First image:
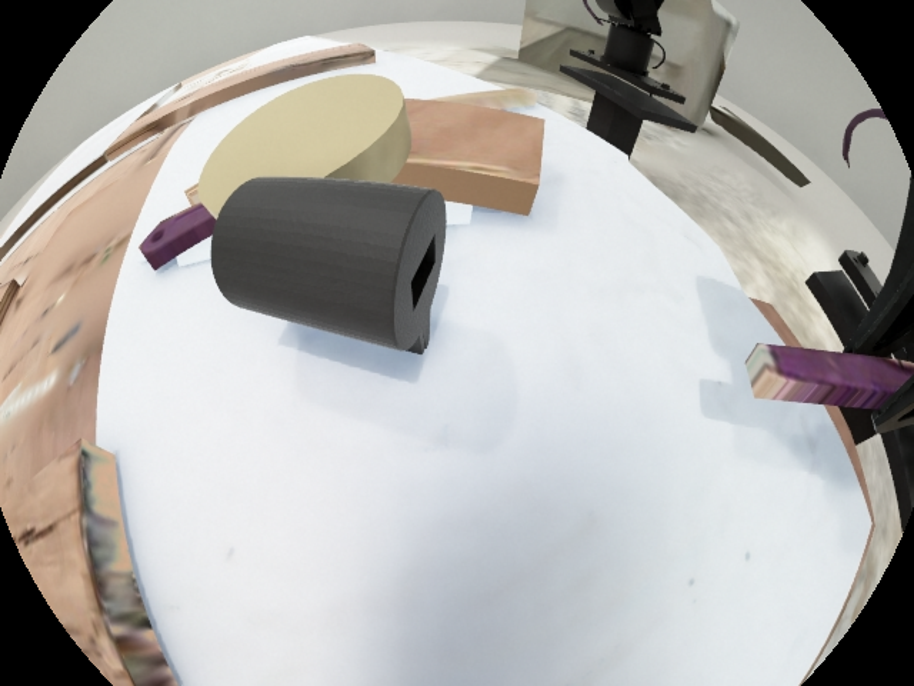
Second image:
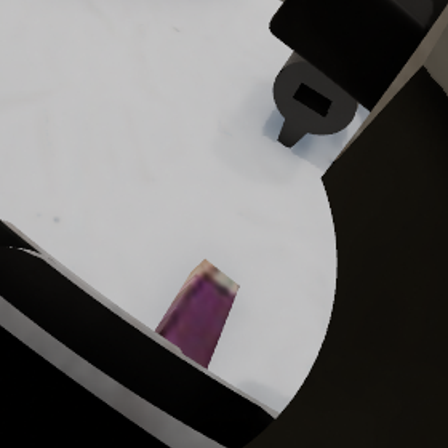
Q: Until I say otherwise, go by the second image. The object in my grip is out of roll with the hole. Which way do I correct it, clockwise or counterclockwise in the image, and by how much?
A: Counterclockwise, by 8.2°.

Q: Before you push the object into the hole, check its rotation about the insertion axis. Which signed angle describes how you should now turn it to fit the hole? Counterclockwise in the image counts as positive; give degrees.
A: +8.2°

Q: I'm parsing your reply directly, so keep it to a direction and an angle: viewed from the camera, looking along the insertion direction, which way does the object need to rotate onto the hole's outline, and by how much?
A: counterclockwise 8.2°

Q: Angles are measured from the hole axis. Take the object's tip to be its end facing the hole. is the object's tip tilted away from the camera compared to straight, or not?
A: yes

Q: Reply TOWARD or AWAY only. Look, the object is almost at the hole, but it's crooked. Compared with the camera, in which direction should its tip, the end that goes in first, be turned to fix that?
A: TOWARD

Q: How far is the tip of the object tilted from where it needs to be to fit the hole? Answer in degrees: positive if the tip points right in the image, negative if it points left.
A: -2.5°

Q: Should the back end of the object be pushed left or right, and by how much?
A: Left, 2.5°

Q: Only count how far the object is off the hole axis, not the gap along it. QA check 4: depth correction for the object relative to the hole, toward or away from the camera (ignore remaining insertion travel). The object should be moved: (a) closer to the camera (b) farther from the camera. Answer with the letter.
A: a

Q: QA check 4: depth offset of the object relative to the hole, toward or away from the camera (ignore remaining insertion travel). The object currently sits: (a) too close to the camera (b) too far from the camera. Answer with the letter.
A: b

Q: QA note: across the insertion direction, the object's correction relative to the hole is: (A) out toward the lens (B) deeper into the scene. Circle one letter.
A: A
